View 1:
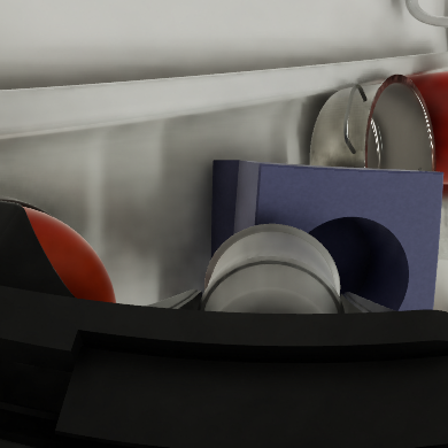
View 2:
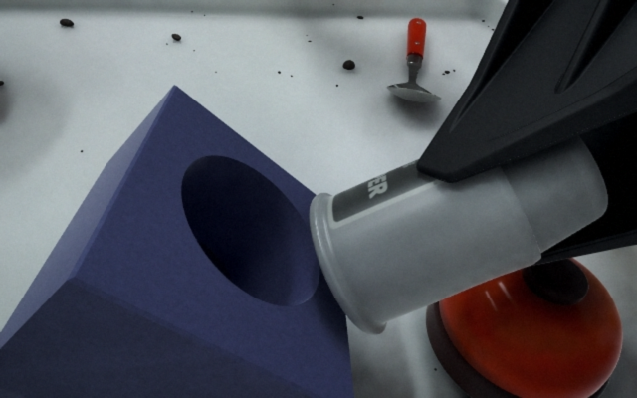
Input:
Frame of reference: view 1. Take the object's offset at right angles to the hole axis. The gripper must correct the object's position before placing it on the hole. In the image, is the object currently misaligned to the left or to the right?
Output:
To the left
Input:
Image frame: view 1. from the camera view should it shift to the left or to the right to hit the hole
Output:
to the right
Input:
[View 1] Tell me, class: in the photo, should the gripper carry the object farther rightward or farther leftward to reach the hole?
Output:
It should carry it farther rightward.
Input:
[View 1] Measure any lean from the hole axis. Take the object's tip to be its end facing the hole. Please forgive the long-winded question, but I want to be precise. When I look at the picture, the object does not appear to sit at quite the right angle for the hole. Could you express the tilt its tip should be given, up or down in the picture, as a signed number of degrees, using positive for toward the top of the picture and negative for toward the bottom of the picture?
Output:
+2°
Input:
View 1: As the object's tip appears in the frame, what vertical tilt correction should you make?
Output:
Tip tilted up
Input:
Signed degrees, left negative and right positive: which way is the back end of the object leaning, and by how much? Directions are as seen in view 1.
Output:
-13°
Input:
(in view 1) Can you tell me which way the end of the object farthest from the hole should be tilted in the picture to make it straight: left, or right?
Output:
Right
